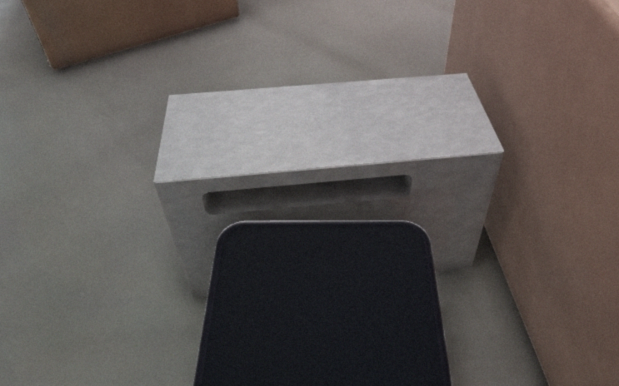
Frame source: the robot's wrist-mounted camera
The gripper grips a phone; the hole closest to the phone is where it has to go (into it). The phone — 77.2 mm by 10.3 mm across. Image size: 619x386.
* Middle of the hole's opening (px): [309, 194]
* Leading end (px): [324, 225]
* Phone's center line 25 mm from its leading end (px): [323, 288]
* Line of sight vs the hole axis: 49.5°
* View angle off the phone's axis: 57.2°
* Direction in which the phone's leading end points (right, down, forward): [-0.01, -0.72, 0.69]
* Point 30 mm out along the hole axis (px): [315, 261]
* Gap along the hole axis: 1.23 cm
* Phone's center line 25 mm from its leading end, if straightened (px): [331, 284]
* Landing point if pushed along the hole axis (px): [321, 200]

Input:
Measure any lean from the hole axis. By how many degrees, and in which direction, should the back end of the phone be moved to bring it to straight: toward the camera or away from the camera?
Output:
4.3°, toward the camera

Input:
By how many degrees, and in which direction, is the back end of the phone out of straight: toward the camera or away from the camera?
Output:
4.3°, away from the camera

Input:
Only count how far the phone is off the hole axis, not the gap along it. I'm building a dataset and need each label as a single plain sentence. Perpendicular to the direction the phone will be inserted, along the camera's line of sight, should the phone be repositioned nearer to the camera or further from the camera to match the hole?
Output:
It should be repositioned nearer to the camera.

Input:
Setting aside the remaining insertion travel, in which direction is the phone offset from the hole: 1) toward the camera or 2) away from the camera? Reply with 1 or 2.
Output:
2

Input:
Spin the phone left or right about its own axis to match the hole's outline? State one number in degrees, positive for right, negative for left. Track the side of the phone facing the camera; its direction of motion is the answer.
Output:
-0.7

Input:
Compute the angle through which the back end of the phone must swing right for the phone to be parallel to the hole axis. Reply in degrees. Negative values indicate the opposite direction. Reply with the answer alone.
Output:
6.1
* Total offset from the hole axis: 0.61 cm
